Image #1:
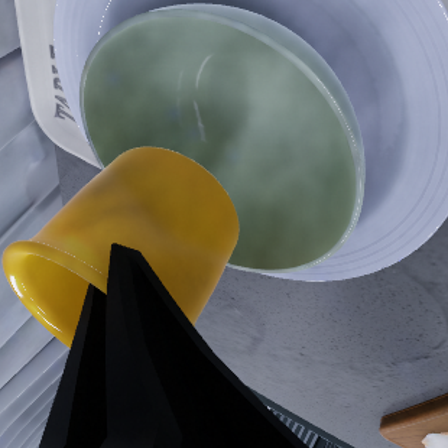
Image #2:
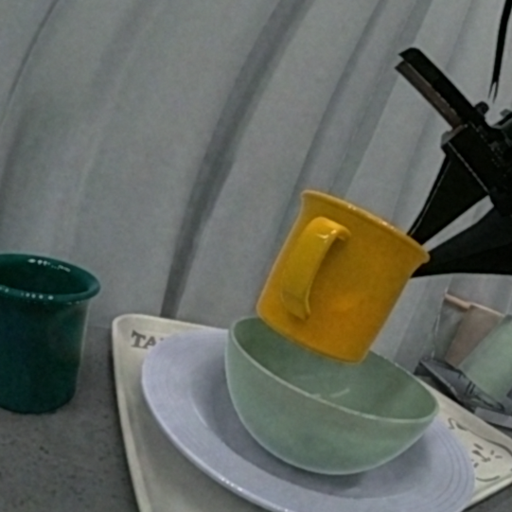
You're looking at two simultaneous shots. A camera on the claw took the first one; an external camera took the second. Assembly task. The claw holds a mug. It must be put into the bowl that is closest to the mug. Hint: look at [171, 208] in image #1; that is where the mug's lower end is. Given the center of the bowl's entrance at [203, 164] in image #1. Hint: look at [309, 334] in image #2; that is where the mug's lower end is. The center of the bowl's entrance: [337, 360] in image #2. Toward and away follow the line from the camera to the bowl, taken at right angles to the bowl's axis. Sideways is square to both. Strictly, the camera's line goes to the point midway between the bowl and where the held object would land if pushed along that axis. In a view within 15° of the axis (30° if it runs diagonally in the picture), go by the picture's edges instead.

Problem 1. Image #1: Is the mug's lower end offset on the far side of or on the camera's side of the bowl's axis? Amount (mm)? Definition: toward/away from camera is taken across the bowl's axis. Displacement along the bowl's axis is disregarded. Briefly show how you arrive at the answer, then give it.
Image #1: leading end at [171, 208], bowl at [203, 164]
Image #2: leading end at [309, 334], bowl at [337, 360]
Let g be the gap along the axis, d the offset away from image #1's camera, and s the offset to the right in image #1
s ≈ 1.1 mm
In image #1 it looks 24.7 mm out along the axis: 0.75 g + 0.66 d = 24.7
In image #2 it looks 7.8 mm out along the axis: 0.96 g - 0.13 d - 0.24 s = 7.8
Solving: g = 11.7 mm, d = 24.2 mm
=> Far side, 24.2 mm
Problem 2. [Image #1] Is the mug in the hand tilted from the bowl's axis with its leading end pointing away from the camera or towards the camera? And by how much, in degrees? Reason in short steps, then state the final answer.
If it were straight, the mug would be seen about 56° from end-on
It's seen about 50° from end-on
Its tail end leans 56 - 50 = 6° towards the camera, so its leading end points away from the camera
=> Away, 6°
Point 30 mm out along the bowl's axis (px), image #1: [166, 210]
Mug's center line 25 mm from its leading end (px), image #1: [144, 244]
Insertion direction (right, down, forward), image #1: [0.56, -0.68, 0.48]
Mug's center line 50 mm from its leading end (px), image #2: [349, 256]
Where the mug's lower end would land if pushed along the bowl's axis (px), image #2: [302, 352]
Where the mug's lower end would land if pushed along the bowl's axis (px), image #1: [184, 192]
